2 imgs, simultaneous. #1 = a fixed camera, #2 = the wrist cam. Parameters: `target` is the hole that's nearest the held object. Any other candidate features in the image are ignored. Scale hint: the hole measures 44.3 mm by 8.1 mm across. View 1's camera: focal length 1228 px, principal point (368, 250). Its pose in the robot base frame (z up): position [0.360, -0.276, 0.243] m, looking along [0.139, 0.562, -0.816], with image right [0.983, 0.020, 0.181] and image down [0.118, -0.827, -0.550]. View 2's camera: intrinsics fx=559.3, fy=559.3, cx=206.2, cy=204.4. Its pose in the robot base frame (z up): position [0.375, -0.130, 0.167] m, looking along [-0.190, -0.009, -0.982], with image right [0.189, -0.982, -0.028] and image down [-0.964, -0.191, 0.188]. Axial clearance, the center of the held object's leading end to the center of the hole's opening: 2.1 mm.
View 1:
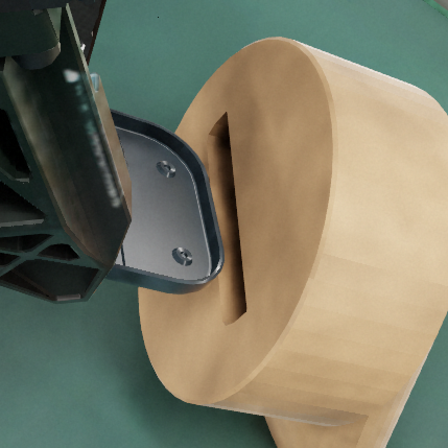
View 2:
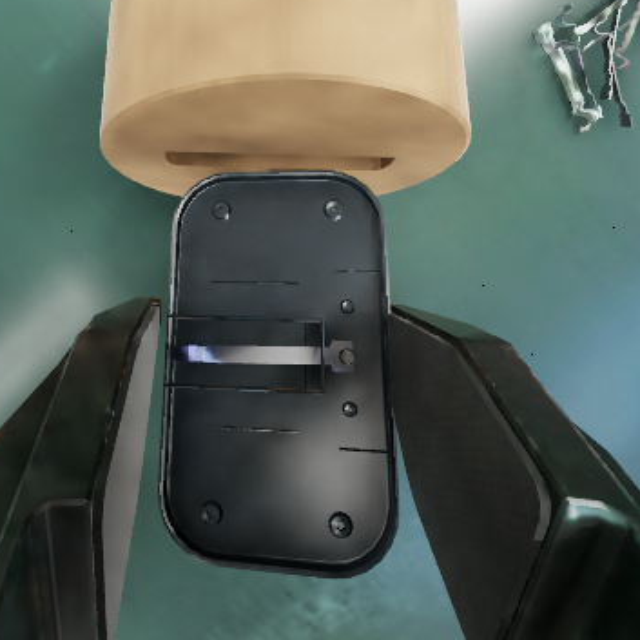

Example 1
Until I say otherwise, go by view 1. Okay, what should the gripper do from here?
Twist the held object 10 degrees clockwise, as seen from its back end. Shift the held object 1.3 mm closer to the camera. Then guide it straight in.
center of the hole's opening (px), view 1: (225, 216)
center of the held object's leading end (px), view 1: (210, 218)
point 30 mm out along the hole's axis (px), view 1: (74, 176)
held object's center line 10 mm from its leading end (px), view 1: (162, 205)
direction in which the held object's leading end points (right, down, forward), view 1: [0.80, 0.23, 0.56]
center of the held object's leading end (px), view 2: (276, 174)
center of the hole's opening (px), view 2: (277, 161)
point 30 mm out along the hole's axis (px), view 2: (278, 315)
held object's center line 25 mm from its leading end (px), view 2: (275, 300)
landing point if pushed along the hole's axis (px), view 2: (276, 164)
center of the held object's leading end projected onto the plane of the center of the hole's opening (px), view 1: (220, 221)

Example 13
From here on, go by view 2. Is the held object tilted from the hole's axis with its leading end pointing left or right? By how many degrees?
1 degree right

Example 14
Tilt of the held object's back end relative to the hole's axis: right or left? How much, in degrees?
1 degree left
